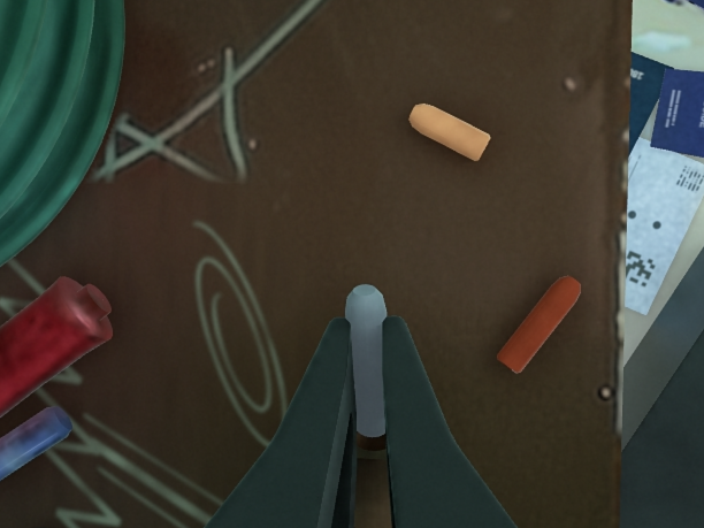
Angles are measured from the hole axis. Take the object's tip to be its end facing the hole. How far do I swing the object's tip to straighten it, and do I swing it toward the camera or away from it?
6°, toward the camera
